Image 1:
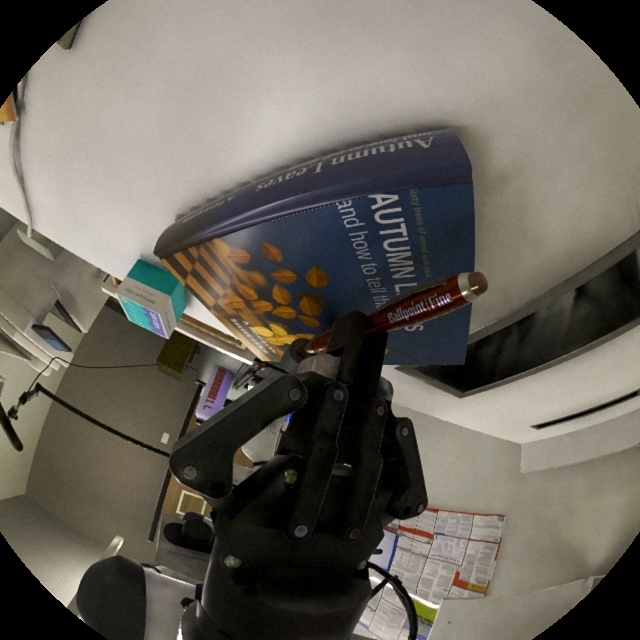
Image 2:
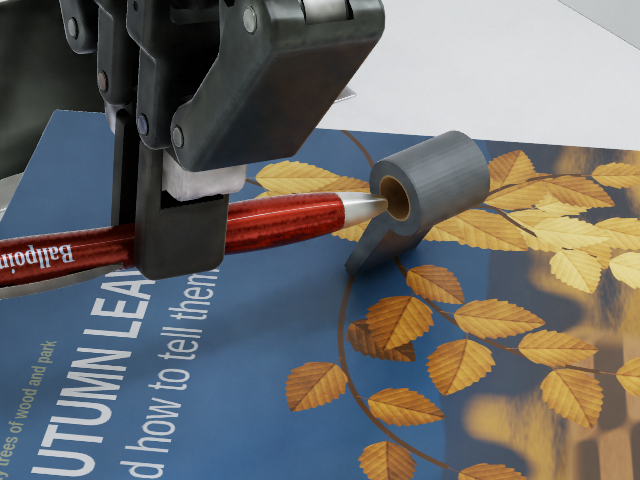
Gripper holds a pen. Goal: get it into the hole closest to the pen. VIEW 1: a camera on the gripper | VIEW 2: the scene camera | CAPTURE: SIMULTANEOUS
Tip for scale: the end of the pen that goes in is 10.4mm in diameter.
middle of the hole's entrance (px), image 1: (304, 351)
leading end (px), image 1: (307, 349)
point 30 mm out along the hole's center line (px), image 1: (319, 335)
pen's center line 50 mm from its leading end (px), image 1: (346, 334)
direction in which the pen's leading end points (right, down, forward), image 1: [-0.48, 0.26, 0.84]
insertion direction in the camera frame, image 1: [-0.38, 0.44, 0.81]
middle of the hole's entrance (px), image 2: (394, 198)
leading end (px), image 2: (384, 203)
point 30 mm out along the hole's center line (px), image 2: (304, 237)
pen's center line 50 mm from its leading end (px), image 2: (216, 231)
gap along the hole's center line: 0.002 m
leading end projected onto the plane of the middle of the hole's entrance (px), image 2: (391, 200)
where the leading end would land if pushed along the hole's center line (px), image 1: (306, 350)
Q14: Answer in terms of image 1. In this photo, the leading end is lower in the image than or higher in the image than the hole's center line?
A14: higher
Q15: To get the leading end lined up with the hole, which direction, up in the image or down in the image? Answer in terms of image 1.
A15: down
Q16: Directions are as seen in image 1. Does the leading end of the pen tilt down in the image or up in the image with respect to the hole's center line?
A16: up
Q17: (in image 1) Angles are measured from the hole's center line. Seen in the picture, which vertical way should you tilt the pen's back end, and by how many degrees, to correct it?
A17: Up, 10°
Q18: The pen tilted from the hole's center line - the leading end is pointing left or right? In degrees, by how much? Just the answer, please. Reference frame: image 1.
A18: left, 7°
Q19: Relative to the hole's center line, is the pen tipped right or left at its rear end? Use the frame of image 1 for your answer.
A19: right
